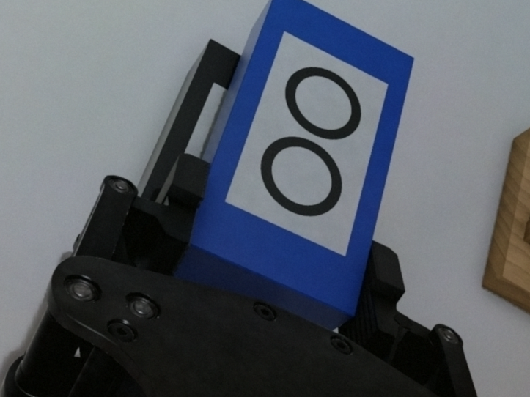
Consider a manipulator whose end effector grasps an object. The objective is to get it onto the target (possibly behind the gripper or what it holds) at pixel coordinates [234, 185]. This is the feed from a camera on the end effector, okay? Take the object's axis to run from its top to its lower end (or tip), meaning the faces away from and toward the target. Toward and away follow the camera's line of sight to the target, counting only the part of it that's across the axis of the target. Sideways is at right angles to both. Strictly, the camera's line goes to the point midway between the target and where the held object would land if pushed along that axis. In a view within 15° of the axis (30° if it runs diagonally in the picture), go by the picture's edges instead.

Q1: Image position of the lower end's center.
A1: (282, 173)
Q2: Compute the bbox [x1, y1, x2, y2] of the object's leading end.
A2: [158, 29, 380, 341]
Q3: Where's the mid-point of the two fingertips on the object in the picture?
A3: (275, 239)
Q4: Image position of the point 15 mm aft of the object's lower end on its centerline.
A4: (305, 147)
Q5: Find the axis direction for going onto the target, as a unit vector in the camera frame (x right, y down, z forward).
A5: [-0.42, 0.36, 0.84]
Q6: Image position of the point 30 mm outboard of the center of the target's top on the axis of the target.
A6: (282, 136)
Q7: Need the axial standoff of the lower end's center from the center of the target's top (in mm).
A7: 7 mm
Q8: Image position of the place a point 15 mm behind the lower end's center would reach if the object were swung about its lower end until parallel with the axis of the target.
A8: (307, 149)
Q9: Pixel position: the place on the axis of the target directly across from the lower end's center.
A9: (245, 174)
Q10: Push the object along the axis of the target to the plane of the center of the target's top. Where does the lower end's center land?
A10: (270, 184)
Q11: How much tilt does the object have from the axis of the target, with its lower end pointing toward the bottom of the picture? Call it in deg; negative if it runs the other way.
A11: 3
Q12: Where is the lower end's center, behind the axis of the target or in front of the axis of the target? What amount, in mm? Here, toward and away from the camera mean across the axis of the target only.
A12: behind, 9 mm
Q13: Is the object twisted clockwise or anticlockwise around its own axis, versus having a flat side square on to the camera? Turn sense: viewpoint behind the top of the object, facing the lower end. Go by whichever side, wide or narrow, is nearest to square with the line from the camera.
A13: anticlockwise
